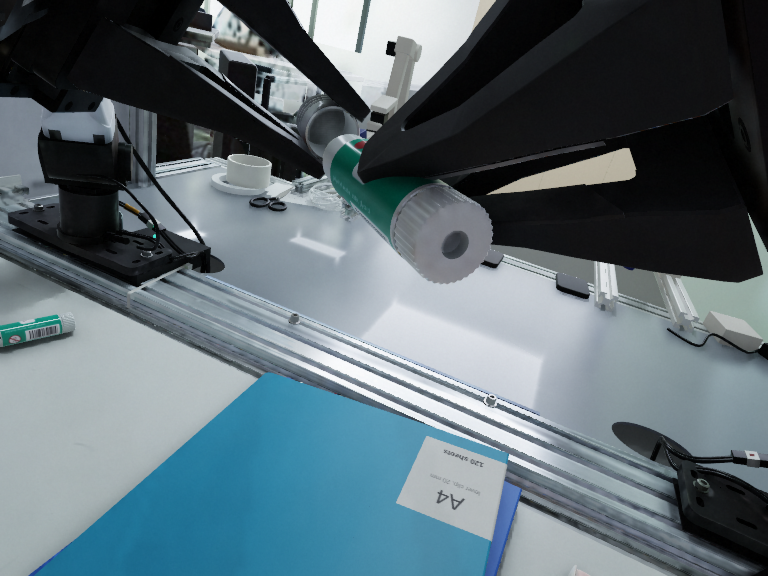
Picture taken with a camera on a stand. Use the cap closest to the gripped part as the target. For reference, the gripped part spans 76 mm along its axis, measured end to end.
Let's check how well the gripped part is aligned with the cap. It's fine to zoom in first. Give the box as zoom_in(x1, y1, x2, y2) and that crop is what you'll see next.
zoom_in(250, 50, 450, 250)
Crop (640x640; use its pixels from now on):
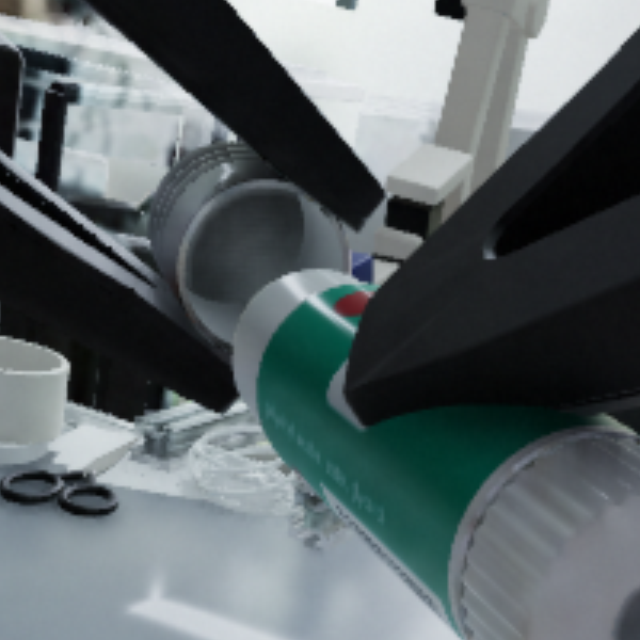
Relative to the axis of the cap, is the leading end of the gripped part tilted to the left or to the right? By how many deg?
Left, 4 deg
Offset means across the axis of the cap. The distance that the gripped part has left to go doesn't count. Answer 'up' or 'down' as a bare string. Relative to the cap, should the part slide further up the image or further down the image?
up
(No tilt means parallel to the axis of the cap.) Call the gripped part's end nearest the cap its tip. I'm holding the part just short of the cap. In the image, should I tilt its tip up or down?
Up
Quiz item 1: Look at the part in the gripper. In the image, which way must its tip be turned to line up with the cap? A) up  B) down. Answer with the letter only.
A
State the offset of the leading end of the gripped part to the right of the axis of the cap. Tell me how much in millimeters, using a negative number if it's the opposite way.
0.6
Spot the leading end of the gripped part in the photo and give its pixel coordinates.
(303, 347)
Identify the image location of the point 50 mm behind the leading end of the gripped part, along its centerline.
(497, 499)
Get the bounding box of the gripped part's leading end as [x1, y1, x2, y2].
[229, 269, 374, 421]
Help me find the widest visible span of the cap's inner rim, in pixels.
165 px
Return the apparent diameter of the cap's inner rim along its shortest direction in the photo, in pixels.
155 px
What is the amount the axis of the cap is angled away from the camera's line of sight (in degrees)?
19 deg
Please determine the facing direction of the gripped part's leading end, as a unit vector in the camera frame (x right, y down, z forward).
[-0.37, -0.45, 0.81]
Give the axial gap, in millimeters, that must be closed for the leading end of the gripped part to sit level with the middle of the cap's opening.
14.8 mm
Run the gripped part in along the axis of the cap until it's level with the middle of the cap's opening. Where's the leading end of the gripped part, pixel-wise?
(272, 307)
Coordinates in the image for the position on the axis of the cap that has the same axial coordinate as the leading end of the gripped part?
(295, 309)
